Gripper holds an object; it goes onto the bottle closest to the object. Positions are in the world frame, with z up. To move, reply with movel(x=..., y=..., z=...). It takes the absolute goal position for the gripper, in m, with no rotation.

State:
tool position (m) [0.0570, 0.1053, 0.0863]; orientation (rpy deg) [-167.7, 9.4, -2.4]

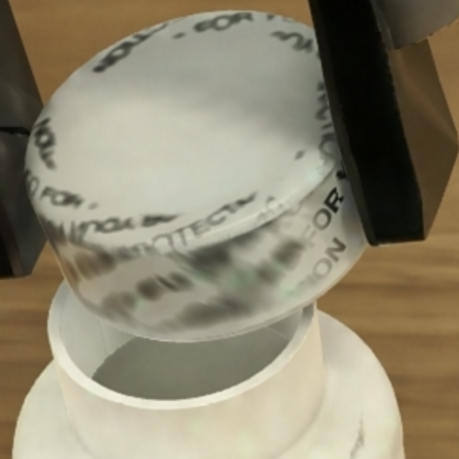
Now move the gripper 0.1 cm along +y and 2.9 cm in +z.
movel(x=0.0570, y=0.1063, z=0.1153)
